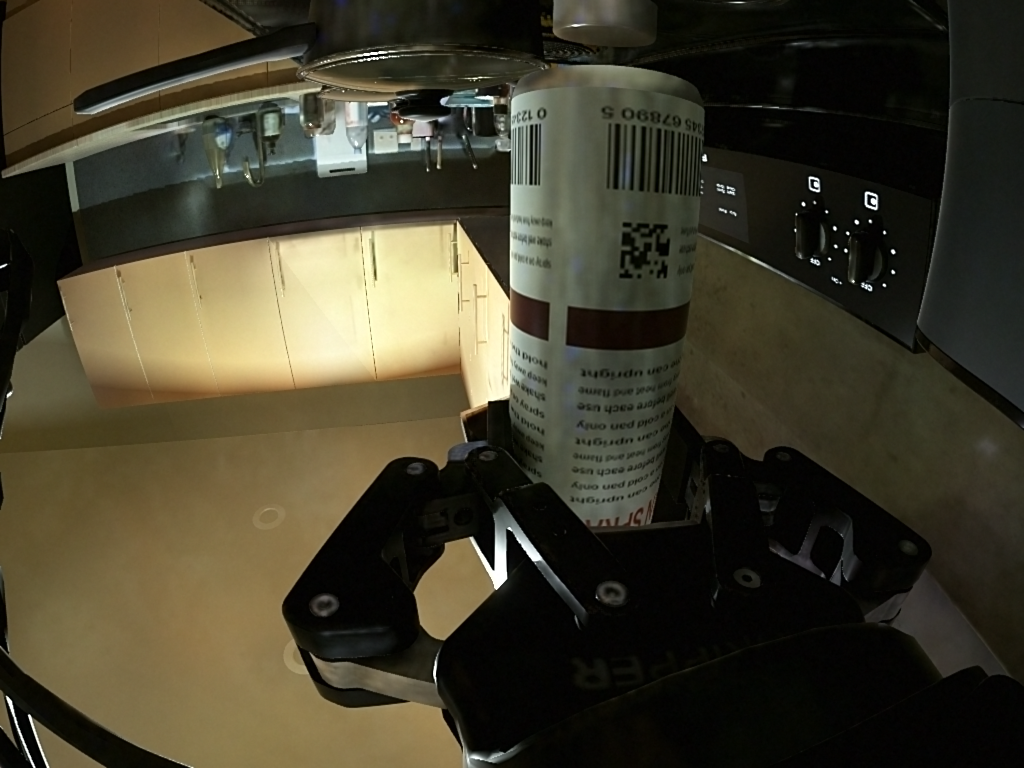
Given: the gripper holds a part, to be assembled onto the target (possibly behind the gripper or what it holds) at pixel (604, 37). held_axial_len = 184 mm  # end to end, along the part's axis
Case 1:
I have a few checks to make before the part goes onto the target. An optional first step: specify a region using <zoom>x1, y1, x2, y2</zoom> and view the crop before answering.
<zoom>350, 0, 880, 530</zoom>
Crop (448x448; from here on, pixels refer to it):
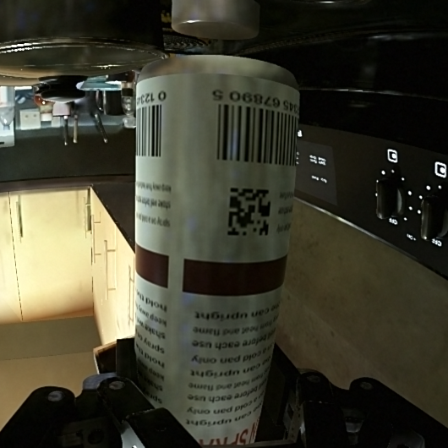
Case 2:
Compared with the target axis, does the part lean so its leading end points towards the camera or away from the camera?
away
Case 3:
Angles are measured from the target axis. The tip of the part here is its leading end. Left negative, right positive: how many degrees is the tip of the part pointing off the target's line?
-2°
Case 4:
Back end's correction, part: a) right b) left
b
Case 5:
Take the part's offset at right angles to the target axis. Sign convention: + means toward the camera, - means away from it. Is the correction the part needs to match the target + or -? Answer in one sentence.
The correction is +.
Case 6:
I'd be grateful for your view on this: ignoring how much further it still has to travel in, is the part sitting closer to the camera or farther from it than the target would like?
farther
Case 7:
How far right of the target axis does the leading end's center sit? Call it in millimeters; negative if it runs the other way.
1.5
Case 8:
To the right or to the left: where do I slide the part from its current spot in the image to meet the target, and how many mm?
To the left, 1.5 mm
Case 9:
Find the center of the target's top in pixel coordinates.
(215, 31)
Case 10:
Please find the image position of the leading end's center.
(218, 71)
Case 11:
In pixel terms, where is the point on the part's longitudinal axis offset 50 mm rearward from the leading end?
(213, 217)
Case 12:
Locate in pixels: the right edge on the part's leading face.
(294, 78)
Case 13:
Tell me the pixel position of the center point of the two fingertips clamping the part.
(193, 353)
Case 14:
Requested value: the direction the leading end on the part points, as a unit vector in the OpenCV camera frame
[0.01, -0.91, -0.42]
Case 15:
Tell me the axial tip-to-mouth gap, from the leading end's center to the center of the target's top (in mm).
11.6 mm
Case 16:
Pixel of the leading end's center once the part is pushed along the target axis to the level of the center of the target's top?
(219, 39)
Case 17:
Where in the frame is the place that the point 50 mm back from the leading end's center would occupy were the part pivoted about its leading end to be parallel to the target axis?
(209, 214)
